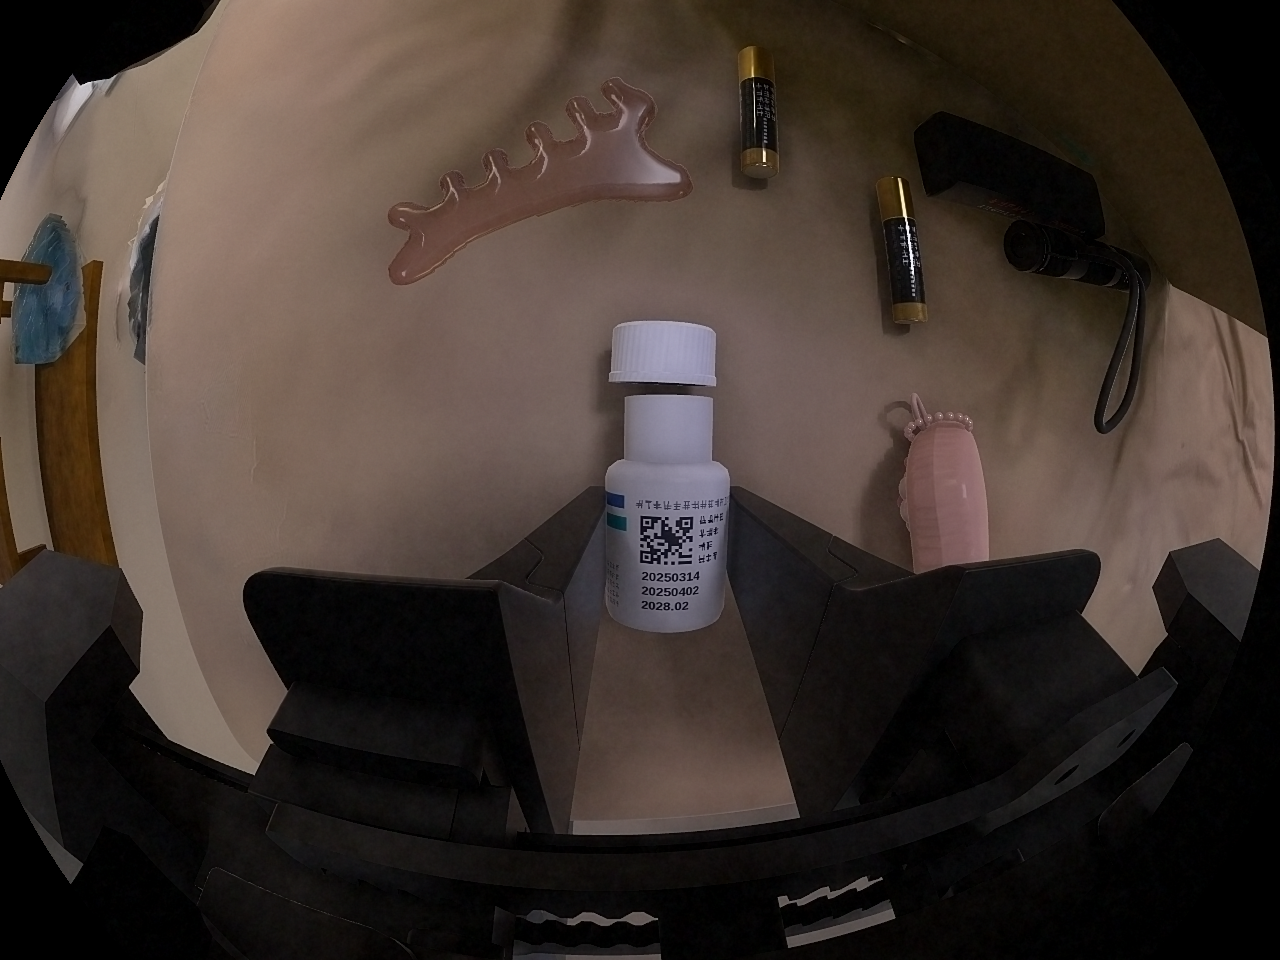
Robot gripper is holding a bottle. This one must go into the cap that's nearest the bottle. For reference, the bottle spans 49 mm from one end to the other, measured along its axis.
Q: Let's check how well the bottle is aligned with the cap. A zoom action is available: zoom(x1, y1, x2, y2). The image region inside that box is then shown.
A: zoom(450, 230, 850, 630)
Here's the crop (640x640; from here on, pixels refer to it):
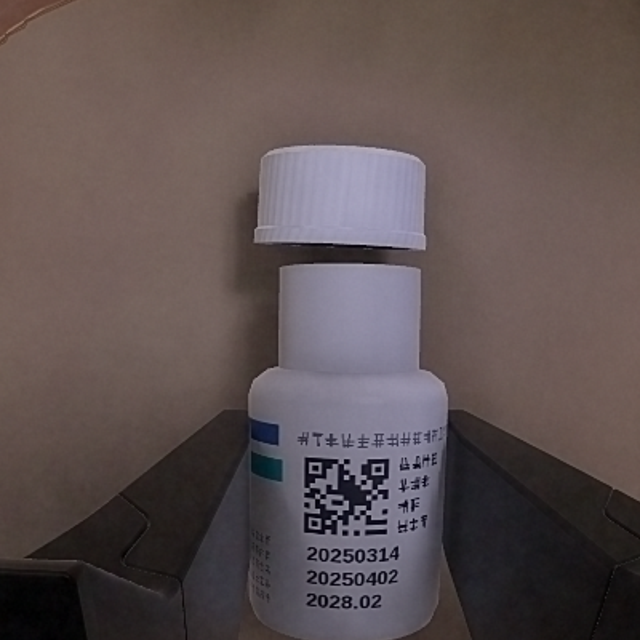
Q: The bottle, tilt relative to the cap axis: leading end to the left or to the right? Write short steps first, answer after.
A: Leading end at [350, 268]
30 mm back along its center line: [346, 488]
If it were straight, that would be at [339, 483]
The difference has a component of 6.7 px to the right
At about 7.17 px/mm, that's 6.7 / 7.17 = 0.9 mm
Its back end leans asin(0.9 / 30) = 2° that way, so its leading end points to the left
Final answer: left
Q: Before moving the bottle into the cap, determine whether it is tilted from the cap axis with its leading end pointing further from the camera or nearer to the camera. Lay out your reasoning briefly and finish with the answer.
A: If it were straight, the bottle would be seen about 90° from end-on
It's seen about 86° from end-on
Its back end leans 90 - 86 = 4° nearer to the camera, so its leading end points further from the camera
Final answer: further
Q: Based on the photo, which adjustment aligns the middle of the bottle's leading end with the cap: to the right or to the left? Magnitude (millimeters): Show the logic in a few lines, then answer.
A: Leading end at [350, 268], cap at [339, 245]
Gap along the axis ≈ 3.2 mm
Pushed straight in, it lands at [351, 245]
Its miss has a component of 11.2 px to the right
Scale that way ≈ 7.16 px/mm
Offset = 11.2 / 7.16 = 1.6 mm
Final answer: 1.6 mm left
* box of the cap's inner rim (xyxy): [266, 242, 412, 249]
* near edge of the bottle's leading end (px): [350, 263]
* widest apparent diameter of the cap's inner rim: 146 px
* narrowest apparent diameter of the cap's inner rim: 4 px
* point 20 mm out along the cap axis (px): [333, 382]
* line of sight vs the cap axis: 89 degrees
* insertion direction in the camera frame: [0.04, -0.98, -0.18]
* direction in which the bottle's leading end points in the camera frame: [0.01, -0.99, -0.10]
